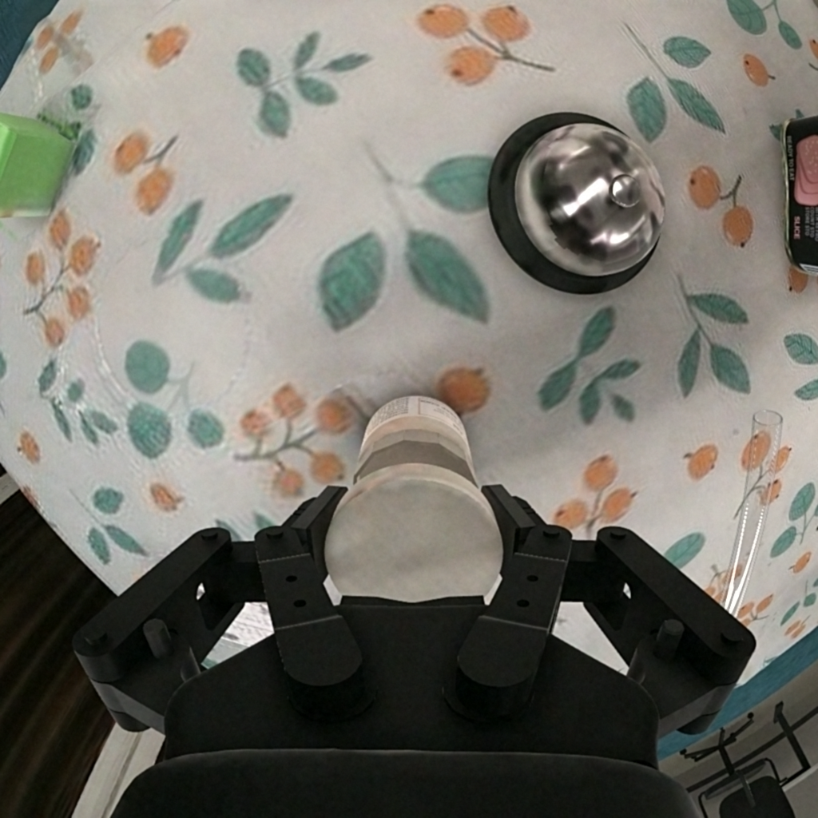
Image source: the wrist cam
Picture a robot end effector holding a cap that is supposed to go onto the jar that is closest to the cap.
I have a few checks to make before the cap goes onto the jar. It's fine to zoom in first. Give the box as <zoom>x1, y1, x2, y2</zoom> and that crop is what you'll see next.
<zoom>310, 420, 590, 700</zoom>
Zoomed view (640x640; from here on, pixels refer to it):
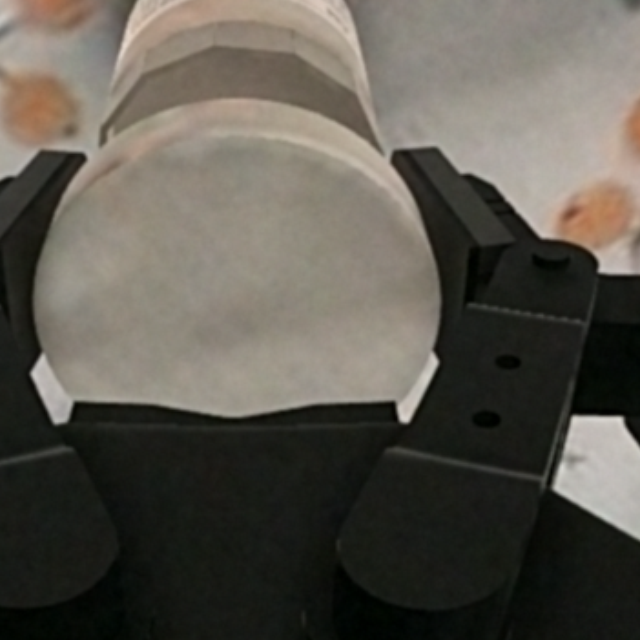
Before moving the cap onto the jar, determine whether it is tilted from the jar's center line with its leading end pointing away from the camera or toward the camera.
Away
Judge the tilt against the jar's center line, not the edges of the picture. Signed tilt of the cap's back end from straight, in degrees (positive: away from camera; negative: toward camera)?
-9°
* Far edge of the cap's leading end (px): (234, 425)
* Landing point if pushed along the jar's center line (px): (239, 174)
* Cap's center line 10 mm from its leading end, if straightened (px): (236, 323)
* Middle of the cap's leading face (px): (237, 277)
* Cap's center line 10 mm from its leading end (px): (236, 314)
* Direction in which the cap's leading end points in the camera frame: [0.02, -0.21, 0.98]
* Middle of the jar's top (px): (238, 175)
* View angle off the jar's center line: 33 deg
